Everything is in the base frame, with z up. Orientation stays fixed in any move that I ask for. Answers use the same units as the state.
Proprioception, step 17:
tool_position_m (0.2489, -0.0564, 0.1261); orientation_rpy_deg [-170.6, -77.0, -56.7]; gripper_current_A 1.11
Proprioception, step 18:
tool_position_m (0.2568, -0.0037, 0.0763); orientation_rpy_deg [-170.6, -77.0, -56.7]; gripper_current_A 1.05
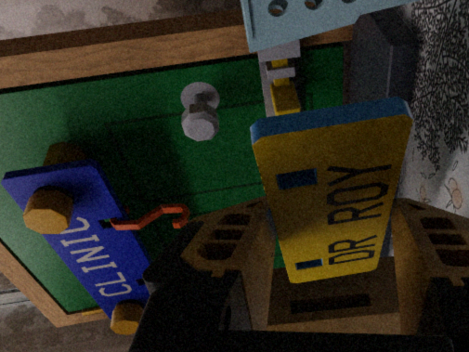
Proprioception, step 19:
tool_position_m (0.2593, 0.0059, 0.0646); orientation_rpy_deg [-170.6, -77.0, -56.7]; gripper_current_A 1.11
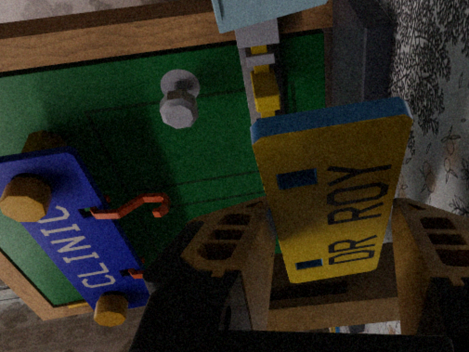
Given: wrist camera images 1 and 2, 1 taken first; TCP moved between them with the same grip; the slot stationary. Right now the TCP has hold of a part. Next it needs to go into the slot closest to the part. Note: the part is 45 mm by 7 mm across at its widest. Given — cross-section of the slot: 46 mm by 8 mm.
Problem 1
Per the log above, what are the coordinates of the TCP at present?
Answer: (0.2593, 0.0059, 0.0646)
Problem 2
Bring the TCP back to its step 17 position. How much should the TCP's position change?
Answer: (-0.0104, -0.0623, 0.0615)
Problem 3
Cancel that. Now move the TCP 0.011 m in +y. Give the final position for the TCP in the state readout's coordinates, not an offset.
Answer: (0.2593, 0.0169, 0.0646)
